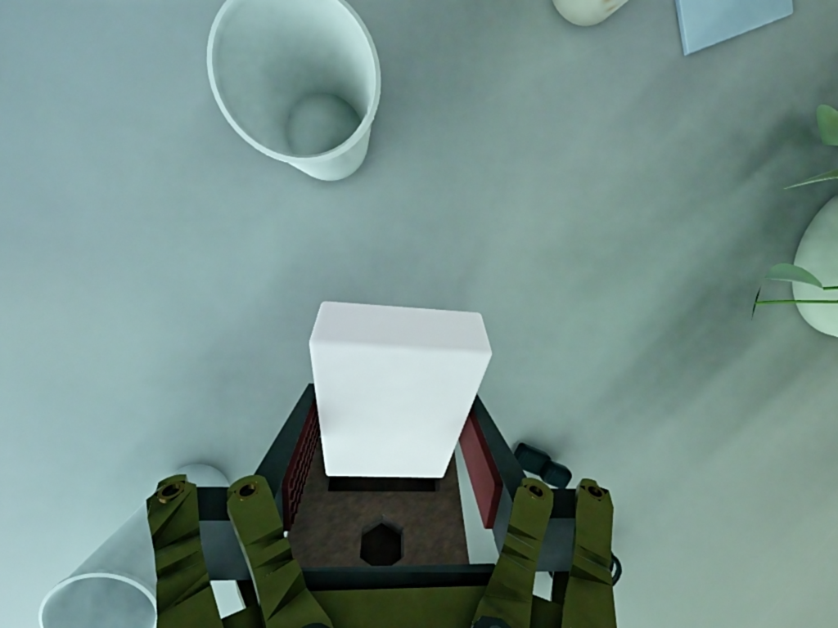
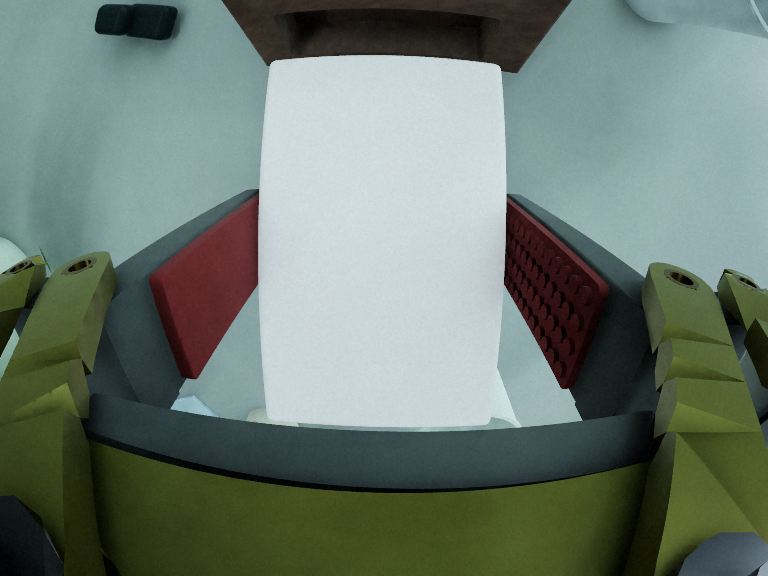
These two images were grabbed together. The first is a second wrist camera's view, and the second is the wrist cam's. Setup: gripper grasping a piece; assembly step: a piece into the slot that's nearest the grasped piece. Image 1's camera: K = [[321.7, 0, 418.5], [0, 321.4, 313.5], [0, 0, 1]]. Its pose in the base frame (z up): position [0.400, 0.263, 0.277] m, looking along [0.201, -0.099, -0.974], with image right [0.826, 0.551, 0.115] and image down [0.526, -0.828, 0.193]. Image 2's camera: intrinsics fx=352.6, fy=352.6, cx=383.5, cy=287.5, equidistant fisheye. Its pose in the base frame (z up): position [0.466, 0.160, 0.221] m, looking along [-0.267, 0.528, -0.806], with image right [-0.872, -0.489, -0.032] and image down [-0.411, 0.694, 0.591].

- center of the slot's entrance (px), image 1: (384, 468)
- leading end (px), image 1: (386, 456)
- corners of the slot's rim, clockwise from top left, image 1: (332, 447), (436, 449), (440, 491), (325, 491)
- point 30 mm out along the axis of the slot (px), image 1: (388, 445)
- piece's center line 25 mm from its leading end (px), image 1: (389, 434)
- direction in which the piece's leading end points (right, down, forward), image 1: [-0.13, 0.76, 0.64]
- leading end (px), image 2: (385, 72)
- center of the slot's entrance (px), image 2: (386, 32)
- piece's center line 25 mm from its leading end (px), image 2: (383, 146)
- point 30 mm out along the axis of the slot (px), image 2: (383, 112)
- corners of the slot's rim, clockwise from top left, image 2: (271, 15), (501, 19), (481, 59), (292, 55)
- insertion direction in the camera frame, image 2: [0.03, -0.99, -0.11]
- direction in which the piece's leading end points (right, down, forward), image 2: [0.02, -0.99, -0.12]
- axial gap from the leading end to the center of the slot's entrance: 15.6 mm
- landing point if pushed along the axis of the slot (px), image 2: (386, 33)
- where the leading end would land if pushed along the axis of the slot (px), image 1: (384, 468)

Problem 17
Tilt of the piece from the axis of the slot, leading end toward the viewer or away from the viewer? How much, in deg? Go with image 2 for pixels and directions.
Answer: 1 degree toward

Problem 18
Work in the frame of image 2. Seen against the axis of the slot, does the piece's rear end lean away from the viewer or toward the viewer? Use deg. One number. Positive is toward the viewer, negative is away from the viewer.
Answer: -1

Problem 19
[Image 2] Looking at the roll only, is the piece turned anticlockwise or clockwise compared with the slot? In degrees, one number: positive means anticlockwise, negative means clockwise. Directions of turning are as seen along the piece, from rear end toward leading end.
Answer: -1

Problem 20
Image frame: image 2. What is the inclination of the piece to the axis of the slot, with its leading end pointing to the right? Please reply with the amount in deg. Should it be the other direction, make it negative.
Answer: -1
